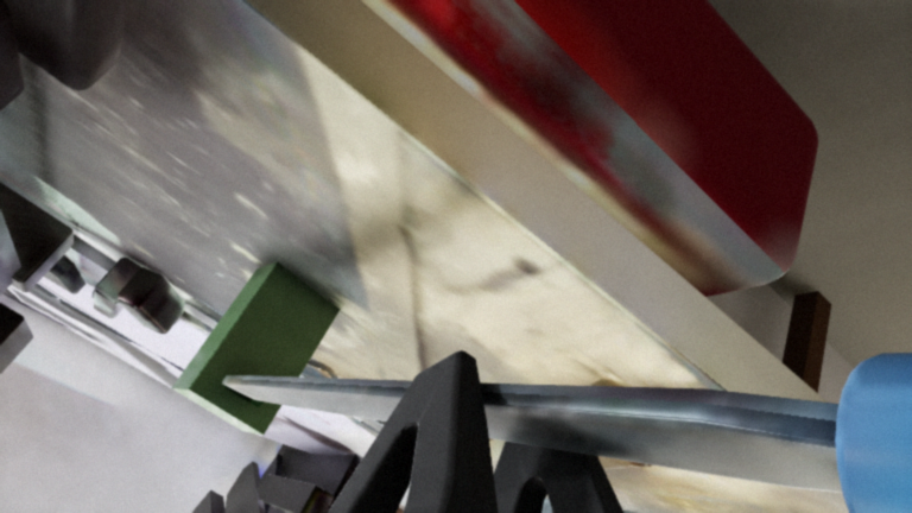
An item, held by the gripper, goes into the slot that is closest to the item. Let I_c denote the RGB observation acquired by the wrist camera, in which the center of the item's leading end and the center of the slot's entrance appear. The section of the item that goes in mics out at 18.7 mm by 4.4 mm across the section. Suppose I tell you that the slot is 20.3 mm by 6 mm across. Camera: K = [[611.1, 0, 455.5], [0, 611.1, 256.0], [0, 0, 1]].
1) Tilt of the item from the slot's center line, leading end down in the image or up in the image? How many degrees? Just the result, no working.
1° up

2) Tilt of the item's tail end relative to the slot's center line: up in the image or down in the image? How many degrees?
1° down

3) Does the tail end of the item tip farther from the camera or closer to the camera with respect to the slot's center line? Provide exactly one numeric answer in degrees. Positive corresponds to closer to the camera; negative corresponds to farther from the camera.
6

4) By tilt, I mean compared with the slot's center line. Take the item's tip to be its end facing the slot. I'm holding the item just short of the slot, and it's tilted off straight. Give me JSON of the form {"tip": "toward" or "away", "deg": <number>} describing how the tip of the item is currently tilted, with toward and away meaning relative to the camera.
{"tip": "away", "deg": 6}

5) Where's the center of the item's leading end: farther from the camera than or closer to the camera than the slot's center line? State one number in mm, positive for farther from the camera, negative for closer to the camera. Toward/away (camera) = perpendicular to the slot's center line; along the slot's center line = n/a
-4.3

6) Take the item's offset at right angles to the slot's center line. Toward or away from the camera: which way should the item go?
Away from the camera

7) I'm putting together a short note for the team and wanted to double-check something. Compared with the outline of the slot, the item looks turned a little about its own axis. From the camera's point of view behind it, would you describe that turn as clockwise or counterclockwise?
Counterclockwise

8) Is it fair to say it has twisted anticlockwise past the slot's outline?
Yes

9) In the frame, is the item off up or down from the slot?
up

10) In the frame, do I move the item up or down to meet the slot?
down

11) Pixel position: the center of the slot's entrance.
[245, 392]

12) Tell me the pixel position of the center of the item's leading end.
[241, 387]

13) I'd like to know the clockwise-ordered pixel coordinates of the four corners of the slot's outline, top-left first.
[231, 374], [266, 397], [259, 408], [223, 386]

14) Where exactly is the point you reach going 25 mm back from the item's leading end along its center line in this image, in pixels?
[255, 389]

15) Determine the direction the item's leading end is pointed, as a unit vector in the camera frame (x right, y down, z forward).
[-0.53, 0.15, 0.83]

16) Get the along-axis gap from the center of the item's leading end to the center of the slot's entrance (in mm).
6.6

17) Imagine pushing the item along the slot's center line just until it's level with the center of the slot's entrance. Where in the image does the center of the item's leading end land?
[236, 387]

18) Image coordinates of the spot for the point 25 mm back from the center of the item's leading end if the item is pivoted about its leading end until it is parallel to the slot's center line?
[262, 389]

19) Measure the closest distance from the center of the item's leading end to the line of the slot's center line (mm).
4.6
